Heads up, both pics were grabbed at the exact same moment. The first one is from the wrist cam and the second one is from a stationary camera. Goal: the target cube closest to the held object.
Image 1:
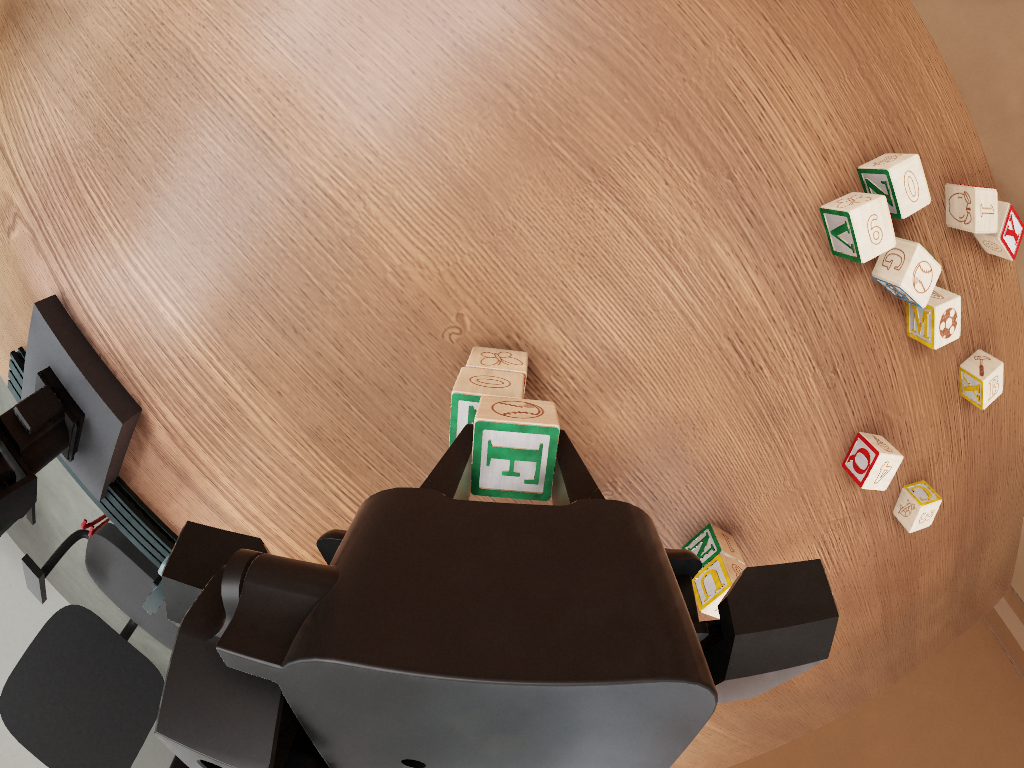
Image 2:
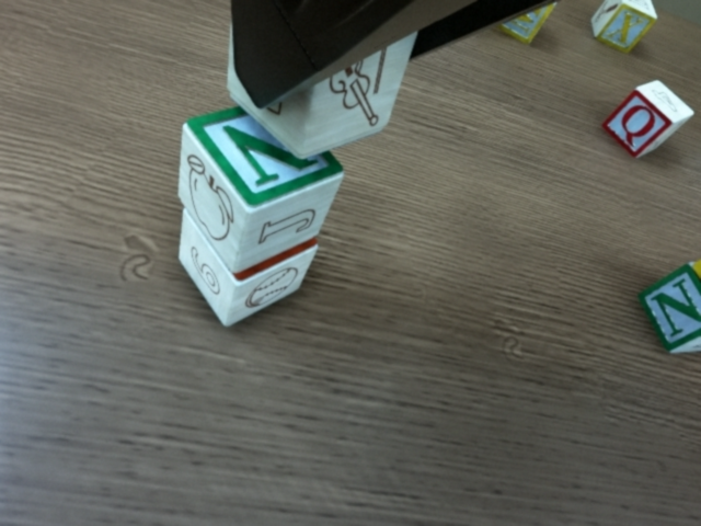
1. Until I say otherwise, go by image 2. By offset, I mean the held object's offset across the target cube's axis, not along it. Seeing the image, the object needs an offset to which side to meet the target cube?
The left

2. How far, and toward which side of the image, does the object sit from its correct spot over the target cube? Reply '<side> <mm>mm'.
right 7.2mm

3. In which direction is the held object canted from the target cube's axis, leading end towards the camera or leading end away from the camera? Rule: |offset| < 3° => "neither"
Towards

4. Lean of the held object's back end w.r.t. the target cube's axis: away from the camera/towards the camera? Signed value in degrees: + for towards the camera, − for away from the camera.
-7

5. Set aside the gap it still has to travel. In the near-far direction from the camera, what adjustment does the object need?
Move it nearer the camera.

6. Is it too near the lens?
No

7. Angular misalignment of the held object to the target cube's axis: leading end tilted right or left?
Right

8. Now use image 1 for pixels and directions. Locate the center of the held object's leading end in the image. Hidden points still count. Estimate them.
(514, 431)

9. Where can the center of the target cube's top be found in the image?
(483, 427)

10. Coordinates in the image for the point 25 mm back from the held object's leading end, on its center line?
(513, 457)

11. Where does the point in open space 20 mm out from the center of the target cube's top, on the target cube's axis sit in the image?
(478, 453)

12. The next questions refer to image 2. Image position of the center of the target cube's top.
(267, 145)

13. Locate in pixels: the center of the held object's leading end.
(307, 112)

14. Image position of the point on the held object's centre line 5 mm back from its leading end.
(311, 95)

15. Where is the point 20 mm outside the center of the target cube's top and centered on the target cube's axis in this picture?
(284, 78)

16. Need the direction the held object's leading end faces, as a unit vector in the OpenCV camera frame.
[-0.23, 0.65, 0.73]

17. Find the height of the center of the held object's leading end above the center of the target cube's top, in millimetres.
4.5 mm

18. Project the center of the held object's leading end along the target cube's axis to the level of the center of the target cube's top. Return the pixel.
(303, 125)

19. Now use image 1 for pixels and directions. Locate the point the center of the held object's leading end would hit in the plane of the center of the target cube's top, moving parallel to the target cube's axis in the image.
(515, 426)
